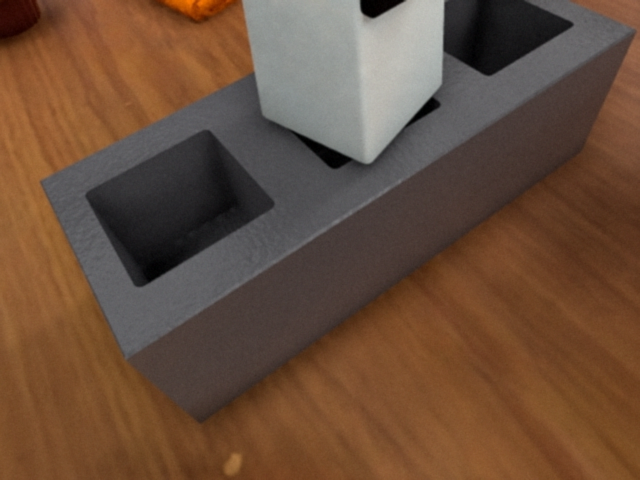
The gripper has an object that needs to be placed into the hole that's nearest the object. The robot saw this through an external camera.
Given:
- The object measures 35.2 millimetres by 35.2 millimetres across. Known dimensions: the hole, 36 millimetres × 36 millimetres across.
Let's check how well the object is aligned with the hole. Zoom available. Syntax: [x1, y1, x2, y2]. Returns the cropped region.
[230, 0, 560, 330]
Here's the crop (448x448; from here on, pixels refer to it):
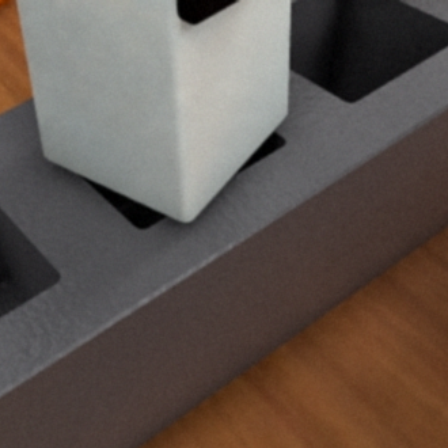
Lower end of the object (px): (165, 137)
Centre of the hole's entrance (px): (159, 139)
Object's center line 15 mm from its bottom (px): (160, 70)
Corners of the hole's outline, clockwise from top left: (38, 136), (174, 64), (290, 142), (141, 232)
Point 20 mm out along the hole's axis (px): (152, 47)
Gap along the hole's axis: 1 mm
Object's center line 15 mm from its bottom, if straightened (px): (160, 69)
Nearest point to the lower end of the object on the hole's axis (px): (159, 133)
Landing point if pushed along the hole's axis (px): (165, 143)
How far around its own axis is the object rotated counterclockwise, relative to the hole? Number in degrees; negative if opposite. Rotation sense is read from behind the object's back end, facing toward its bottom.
17
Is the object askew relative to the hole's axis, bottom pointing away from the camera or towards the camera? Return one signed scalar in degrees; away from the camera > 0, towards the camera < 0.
1
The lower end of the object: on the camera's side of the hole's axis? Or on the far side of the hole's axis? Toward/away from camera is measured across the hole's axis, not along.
Camera's side
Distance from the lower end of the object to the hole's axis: 2 mm
